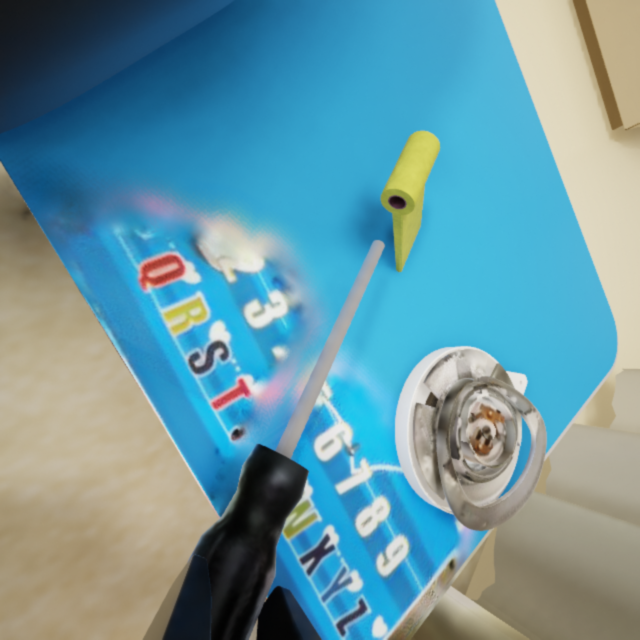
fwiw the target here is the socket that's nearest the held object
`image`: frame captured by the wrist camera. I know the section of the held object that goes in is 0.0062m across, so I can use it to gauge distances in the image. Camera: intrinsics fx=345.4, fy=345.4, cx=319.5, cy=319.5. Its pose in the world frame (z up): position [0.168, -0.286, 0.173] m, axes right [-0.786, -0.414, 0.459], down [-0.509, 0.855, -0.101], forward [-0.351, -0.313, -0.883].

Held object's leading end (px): (378, 244)
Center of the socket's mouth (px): (397, 202)
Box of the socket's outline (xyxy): [389, 196, 405, 208]
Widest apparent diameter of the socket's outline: 16 px
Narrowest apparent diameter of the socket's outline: 11 px
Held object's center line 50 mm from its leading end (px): (341, 326)
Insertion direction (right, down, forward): [0.41, -0.85, 0.31]
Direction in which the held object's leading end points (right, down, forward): [0.39, -0.80, 0.46]
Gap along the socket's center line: 0.022 m
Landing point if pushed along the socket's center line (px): (394, 209)
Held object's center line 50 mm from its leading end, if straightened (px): (338, 333)

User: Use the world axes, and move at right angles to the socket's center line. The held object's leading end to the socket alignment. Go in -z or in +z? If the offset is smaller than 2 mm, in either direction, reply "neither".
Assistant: +z

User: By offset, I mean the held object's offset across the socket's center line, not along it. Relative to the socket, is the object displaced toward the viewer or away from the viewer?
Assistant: Away from the viewer

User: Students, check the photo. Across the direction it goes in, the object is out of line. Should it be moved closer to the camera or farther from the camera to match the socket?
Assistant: Closer

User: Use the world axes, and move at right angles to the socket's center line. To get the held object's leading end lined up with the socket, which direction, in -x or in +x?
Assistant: +x

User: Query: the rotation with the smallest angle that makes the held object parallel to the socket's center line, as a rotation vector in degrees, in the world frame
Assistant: [-9, 0, 4]

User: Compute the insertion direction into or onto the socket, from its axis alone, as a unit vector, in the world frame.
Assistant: [0.00, -1.00, 0.00]

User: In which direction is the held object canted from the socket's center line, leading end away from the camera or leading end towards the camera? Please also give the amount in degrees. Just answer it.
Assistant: Away, 9 degrees

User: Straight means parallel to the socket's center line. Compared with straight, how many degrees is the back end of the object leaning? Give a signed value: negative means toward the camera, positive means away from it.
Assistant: -9°
